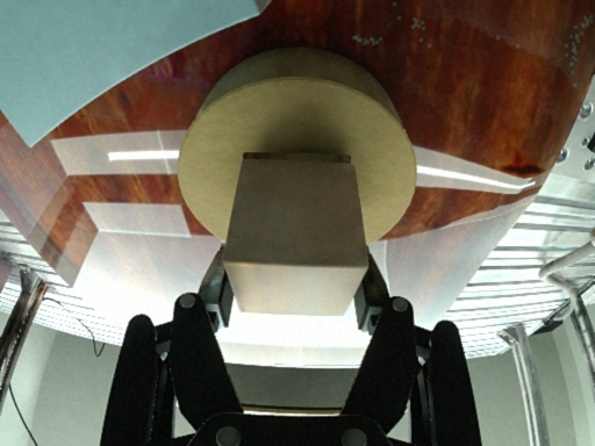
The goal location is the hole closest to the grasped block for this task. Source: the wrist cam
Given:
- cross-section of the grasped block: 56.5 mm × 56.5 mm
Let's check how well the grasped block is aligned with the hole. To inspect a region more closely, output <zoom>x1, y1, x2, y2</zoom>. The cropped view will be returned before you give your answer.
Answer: <zoom>170, 70, 440, 340</zoom>
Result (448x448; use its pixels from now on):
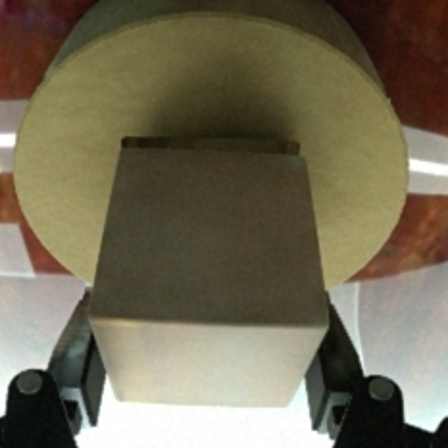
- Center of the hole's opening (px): (209, 204)
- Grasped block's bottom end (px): (209, 211)
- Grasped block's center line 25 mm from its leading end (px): (207, 271)
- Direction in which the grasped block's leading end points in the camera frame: [0.02, -0.80, 0.60]
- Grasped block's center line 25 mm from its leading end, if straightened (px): (207, 268)
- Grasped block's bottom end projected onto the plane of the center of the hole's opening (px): (210, 197)
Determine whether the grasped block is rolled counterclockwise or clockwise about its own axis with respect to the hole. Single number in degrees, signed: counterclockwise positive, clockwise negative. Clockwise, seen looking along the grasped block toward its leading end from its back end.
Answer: -2
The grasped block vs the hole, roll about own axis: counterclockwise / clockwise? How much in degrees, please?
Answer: 2 degrees clockwise
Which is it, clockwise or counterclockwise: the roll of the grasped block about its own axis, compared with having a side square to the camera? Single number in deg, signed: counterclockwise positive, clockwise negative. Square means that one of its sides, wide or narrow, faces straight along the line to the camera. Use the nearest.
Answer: -1
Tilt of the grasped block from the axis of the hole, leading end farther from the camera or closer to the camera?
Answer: Closer
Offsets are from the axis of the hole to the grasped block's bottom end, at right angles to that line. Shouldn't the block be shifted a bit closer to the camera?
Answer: No
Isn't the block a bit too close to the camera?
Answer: Yes
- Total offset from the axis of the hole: 0.003 m
